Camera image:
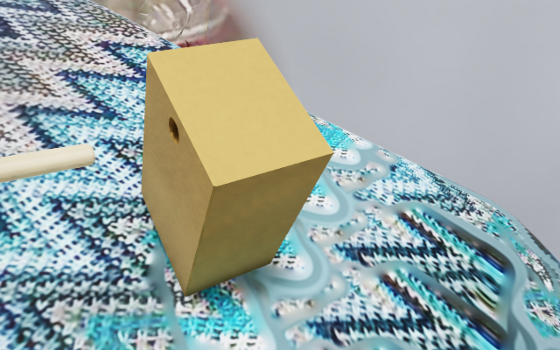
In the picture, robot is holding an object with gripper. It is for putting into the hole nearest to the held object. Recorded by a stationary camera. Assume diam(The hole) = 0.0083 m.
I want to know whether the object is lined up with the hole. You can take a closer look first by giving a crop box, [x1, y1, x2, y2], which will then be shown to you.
[0, 40, 250, 290]
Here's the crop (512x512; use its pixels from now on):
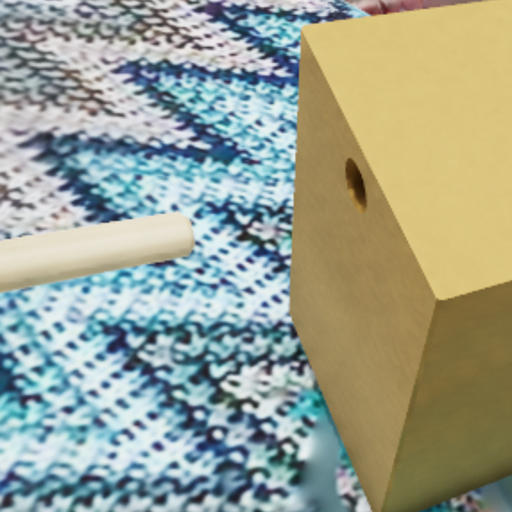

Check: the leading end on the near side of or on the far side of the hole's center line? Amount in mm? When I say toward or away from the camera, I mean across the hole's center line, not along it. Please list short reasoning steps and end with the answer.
Leading end at (190, 232), hole at (355, 186)
Gap along the axis ≈ 24.5 mm
Pushed straight in, it lands at (366, 193)
Its miss has a component of 8.7 px to the near side
Scale that way ≈ 2.01 px/mm
Offset = 8.7 / 2.01 = 4.3 mm
Answer: near side, 4.3 mm

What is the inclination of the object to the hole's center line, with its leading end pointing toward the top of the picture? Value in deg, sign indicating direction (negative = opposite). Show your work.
Leading end at (190, 232)
10 mm back along its center line: (109, 247)
If it were straight, that would be at (109, 250)
The difference has a component of 3.4 px toward the top of the picture
At about 7.97 px/mm, that's 3.4 / 7.97 = 0.4 mm
Its back end leans asin(0.4 / 10) = 2° that way, so its leading end points toward the bottom of the picture
Answer: -2

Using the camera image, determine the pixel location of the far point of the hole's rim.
(347, 188)

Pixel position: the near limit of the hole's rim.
(364, 184)

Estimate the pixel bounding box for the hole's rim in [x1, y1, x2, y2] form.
[345, 158, 366, 214]

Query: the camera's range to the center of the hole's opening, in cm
14.5 cm

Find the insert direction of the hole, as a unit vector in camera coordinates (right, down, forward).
[0.85, -0.25, 0.46]

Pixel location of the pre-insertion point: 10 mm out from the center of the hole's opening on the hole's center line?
(289, 201)
